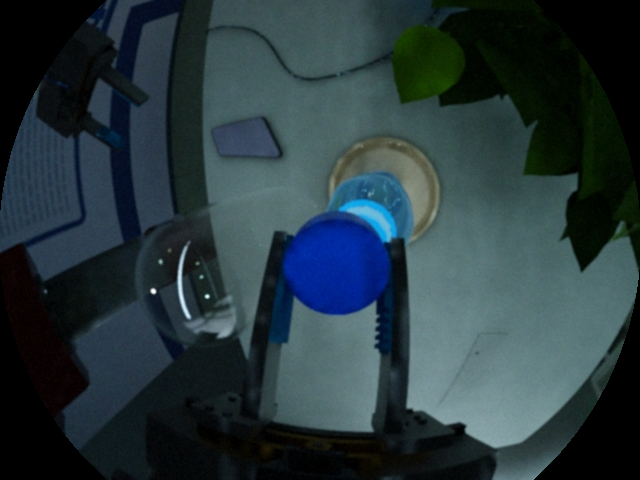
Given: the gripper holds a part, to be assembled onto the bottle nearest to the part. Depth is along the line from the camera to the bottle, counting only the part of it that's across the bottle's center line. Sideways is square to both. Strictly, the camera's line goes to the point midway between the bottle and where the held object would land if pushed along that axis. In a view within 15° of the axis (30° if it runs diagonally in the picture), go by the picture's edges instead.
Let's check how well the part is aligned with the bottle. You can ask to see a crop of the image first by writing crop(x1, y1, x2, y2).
crop(230, 150, 410, 330)
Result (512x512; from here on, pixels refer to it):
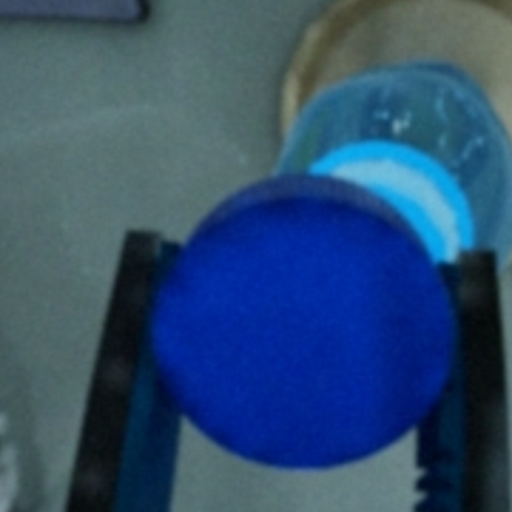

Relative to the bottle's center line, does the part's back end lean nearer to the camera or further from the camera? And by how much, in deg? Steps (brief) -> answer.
Leading end at [306, 295]
20 mm back along its center line: [302, 352]
If it were straight, that would be at [269, 352]
The difference has a component of 14.7 px nearer to the camera
At about 6.39 px/mm, that's 14.7 / 6.39 = 2.3 mm
Its back end leans asin(2.3 / 20) = 7° that way, so its leading end points further from the camera
Answer: 7° nearer

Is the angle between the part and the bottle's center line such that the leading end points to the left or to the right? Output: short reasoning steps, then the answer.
Leading end at [306, 295]
20 mm back along its center line: [302, 352]
If it were straight, that would be at [269, 352]
The difference has a component of 28.2 px to the right
At about 7.55 px/mm, that's 28.2 / 7.55 = 3.7 mm
Its back end leans asin(3.7 / 20) = 11° that way, so its leading end points to the left
Answer: Left

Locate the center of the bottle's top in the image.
[363, 267]

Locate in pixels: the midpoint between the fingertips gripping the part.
[309, 275]

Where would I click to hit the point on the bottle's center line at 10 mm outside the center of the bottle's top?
[354, 286]

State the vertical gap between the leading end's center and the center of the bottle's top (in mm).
20.8

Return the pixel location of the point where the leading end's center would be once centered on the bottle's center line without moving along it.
[342, 311]

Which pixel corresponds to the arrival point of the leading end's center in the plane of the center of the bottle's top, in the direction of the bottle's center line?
[333, 254]
